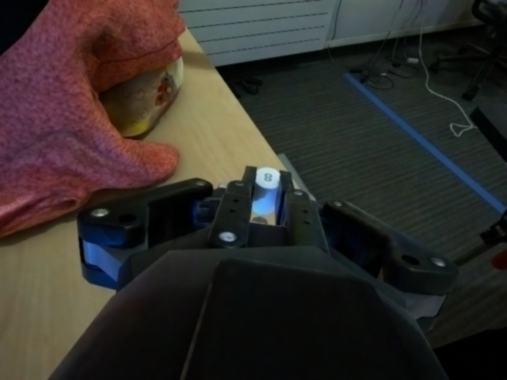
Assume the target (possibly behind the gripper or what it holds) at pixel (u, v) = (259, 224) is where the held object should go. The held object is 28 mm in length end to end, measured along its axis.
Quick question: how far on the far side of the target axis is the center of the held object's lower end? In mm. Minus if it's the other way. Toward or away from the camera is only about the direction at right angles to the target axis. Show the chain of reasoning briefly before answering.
Lower end at [262, 203], target at [259, 224]
Gap along the axis ≈ 21.5 mm
Pushed straight on, it lands at [259, 220]
Its miss has a component of 3.5 px further from the camera
Scale that way ≈ 1.16 px/mm
Offset = 3.5 / 1.16 = 3.0 mm
Answer: 3.0
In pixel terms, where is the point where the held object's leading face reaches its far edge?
[264, 193]
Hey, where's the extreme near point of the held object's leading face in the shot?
[260, 214]
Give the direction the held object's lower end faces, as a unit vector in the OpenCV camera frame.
[-0.09, 0.61, 0.79]
